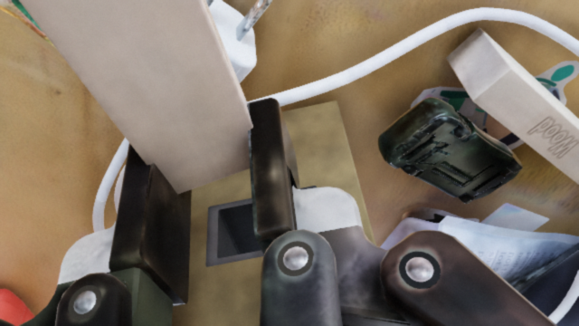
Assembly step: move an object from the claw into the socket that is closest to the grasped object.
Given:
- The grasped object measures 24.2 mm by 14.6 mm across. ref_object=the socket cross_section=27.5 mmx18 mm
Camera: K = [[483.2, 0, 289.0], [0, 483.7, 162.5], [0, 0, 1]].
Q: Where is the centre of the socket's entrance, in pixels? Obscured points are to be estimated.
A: (263, 224)
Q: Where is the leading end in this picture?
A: (214, 156)
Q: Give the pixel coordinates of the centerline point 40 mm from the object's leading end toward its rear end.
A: (141, 27)
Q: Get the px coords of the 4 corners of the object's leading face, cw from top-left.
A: (163, 151), (253, 119), (268, 162), (171, 197)
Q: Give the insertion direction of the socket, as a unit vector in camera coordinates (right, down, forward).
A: [0.19, 0.70, 0.69]
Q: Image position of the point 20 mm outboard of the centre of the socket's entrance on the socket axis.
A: (246, 177)
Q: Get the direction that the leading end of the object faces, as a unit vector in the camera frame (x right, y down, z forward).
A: [0.20, 0.56, 0.80]
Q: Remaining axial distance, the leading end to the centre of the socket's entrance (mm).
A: 31.0 mm
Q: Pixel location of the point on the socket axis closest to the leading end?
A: (235, 146)
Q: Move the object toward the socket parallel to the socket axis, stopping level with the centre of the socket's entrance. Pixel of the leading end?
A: (246, 233)
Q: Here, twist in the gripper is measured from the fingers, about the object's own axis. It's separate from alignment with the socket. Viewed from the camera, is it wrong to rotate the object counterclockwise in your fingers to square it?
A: Yes
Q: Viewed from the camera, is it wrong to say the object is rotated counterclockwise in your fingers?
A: No
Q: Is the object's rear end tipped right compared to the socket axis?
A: no
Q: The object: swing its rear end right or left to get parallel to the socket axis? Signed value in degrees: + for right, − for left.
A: 4
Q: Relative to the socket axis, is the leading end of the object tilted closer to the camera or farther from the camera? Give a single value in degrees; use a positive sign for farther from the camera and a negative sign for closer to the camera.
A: 9
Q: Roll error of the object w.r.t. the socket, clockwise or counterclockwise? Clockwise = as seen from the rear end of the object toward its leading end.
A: counterclockwise
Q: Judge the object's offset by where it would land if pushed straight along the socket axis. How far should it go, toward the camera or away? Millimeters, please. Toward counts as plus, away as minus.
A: -0.7 mm
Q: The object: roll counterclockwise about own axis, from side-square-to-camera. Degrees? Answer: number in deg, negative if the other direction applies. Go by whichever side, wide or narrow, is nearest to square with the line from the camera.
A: -12
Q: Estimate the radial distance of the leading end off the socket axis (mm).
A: 5.7 mm
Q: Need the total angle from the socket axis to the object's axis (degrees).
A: 10°
